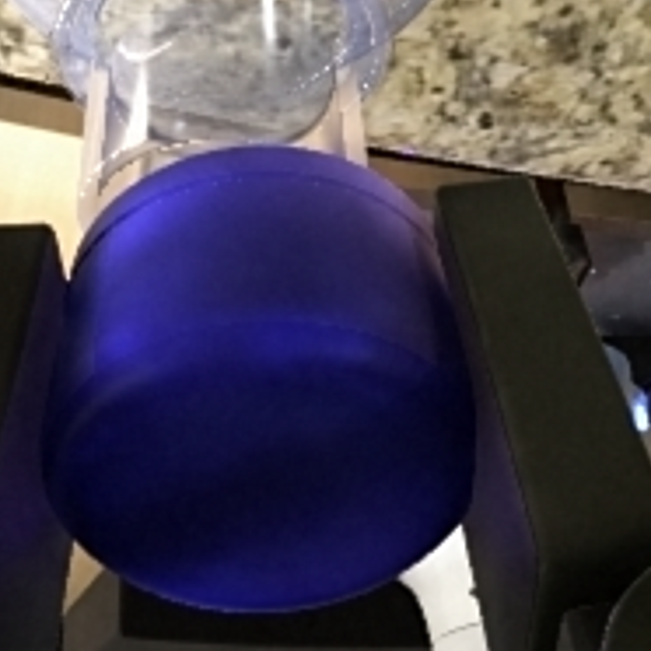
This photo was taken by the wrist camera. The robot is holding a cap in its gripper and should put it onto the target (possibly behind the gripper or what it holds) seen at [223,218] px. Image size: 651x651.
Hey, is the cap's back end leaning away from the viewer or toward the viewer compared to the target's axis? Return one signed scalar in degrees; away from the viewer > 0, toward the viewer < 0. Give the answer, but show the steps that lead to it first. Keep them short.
If it were straight, the cap would be seen about 61° from end-on
It's seen about 39° from end-on
Its back end leans 61 - 39 = 22° toward the viewer, so its leading end points away from the viewer
So: -22
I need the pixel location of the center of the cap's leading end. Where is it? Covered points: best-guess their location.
(259, 305)
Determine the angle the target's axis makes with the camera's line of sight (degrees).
56°
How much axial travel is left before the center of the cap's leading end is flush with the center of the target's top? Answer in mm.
8.5 mm
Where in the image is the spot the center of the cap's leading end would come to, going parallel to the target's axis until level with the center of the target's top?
(257, 219)
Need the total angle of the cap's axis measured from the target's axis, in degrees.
22°
